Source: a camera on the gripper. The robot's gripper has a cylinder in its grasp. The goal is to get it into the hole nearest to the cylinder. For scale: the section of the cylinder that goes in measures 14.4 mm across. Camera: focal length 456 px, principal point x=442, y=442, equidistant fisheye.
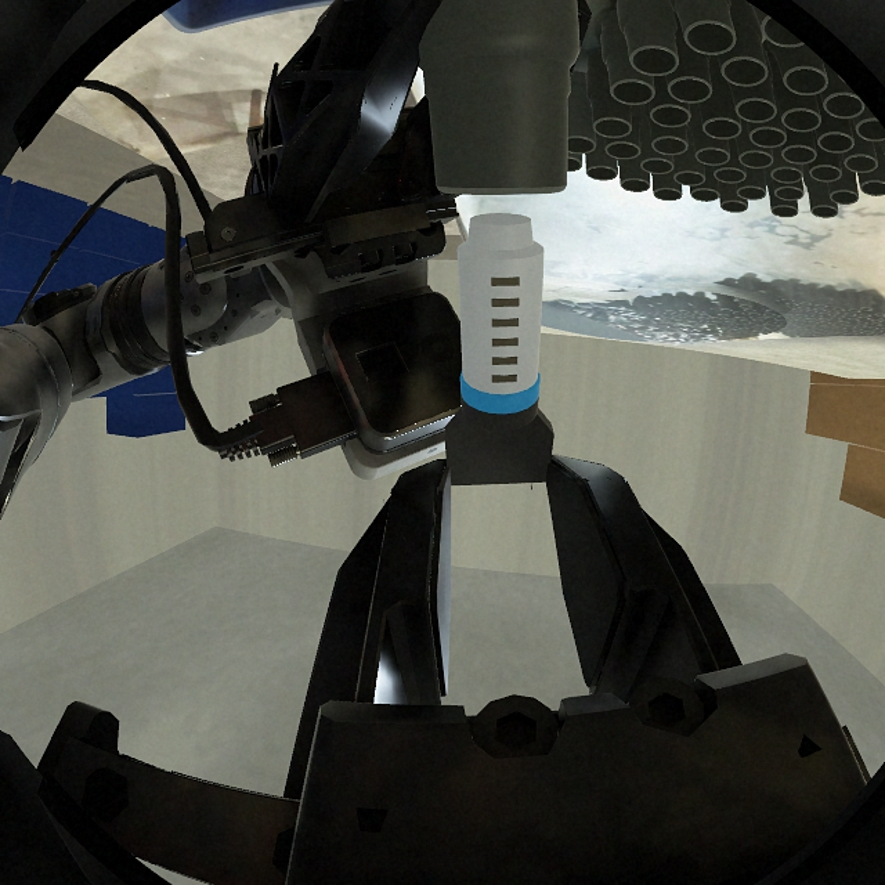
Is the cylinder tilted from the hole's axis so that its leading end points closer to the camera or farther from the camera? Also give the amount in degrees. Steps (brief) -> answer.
Leading end at x=500, y=218
50 mm back along its center line: x=498, y=451
If it were straight, that would be at x=502, y=458
The difference has a component of 6.5 px farther from the camera
At about 2.88 px/mm, that's 6.5 / 2.88 = 2.3 mm
Its back end leans asin(2.3 / 50) = 3° that way, so its leading end points closer to the camera
Answer: closer, 3°
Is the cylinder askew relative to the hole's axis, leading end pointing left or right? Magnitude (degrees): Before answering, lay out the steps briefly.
Leading end at x=500, y=218
50 mm back along its center line: x=498, y=451
If it were straight, that would be at x=502, y=458
The difference has a component of 4.3 px left
At about 4.59 px/mm, that's 4.3 / 4.59 = 0.9 mm
Its back end leans asin(0.9 / 50) = 1° that way, so its leading end points right
Answer: right, 1°
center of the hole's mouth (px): x=501, y=188
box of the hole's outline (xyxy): [444, 183, 559, 194]
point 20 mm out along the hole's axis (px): x=504, y=300
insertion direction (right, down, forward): [-0.07, -0.80, -0.60]
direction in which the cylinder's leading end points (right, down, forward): [-0.06, -0.77, -0.64]
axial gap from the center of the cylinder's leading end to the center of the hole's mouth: 5.1 mm
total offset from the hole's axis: 0.7 mm
